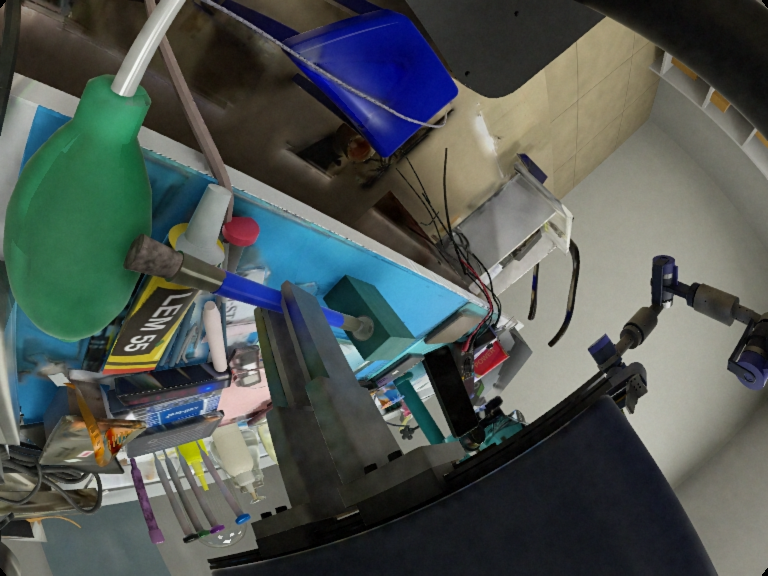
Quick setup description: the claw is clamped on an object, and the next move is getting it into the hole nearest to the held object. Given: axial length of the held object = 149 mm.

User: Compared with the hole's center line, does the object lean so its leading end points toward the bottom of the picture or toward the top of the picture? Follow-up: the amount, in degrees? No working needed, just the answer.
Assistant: 4 deg down
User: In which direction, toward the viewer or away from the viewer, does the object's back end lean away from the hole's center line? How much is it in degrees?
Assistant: 5 deg toward
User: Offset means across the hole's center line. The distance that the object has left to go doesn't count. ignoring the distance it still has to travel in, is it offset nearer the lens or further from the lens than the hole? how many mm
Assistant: further from the lens, 2.0 mm
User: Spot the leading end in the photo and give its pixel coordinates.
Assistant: (358, 326)
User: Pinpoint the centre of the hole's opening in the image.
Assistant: (362, 328)
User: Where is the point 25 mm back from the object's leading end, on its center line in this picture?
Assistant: (339, 320)
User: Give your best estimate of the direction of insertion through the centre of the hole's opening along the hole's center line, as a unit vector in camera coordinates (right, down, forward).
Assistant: [0.45, 0.18, 0.88]
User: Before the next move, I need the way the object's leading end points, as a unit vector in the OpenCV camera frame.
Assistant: [0.36, 0.23, 0.90]
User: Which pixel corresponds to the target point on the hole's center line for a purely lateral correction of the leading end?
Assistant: (360, 327)
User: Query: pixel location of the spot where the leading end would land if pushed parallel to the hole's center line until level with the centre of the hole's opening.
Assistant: (359, 326)
